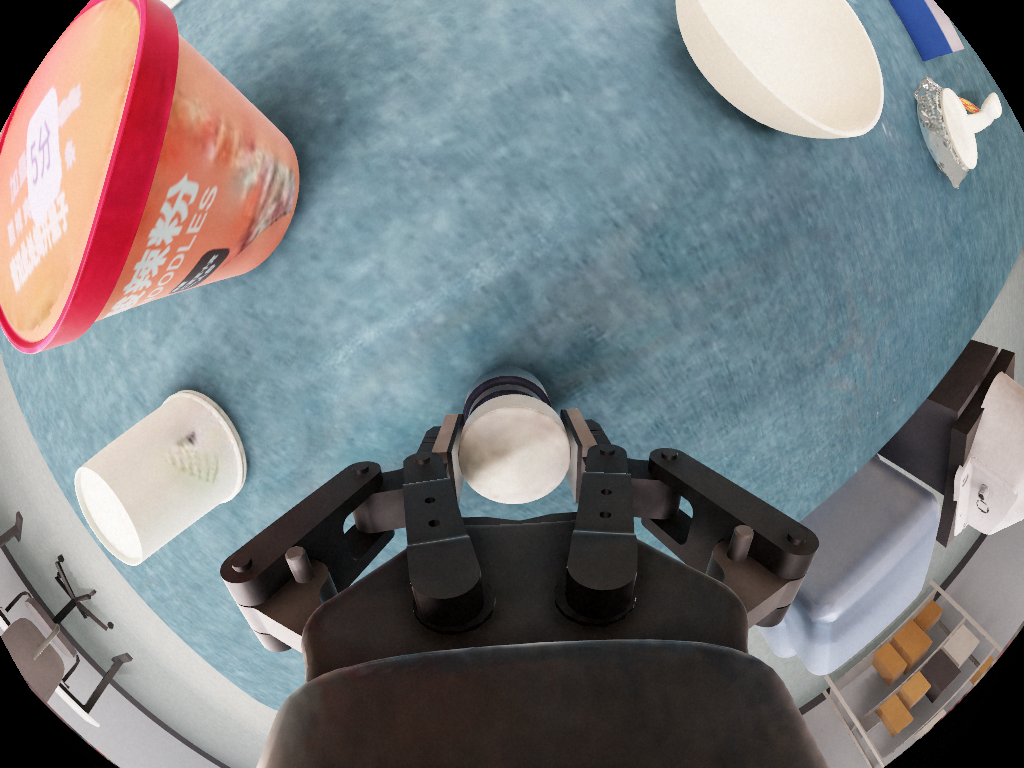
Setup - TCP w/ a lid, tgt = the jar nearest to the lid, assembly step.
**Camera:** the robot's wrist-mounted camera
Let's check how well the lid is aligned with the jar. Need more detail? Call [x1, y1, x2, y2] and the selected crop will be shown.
[420, 360, 600, 540]
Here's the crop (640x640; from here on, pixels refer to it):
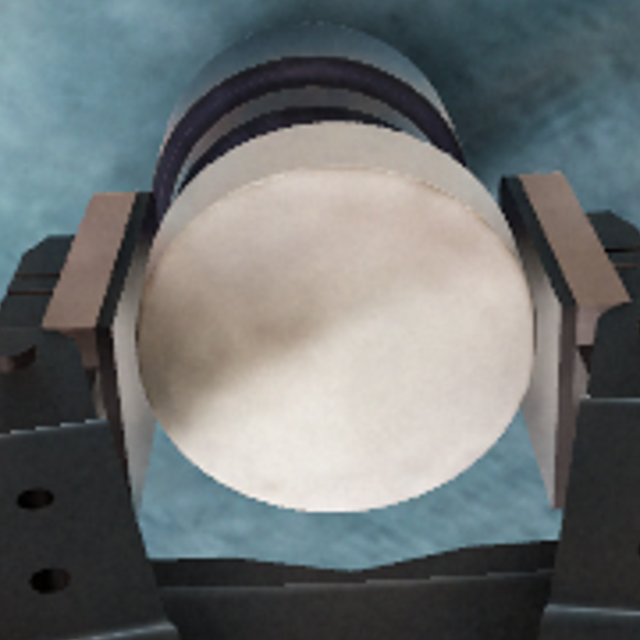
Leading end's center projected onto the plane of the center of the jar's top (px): [329, 254]

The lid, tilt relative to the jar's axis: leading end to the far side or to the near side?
Near side
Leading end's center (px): [333, 294]
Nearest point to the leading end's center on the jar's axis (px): [319, 295]
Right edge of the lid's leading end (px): [520, 277]

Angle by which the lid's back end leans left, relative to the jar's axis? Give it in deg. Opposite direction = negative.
1
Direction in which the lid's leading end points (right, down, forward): [-0.03, -0.34, 0.94]
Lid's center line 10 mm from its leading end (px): [336, 342]
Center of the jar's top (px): [315, 255]

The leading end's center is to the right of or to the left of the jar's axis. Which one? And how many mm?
1.5 mm right

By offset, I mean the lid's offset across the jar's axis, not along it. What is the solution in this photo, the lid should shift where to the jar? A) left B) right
A
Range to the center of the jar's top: 16.0 cm
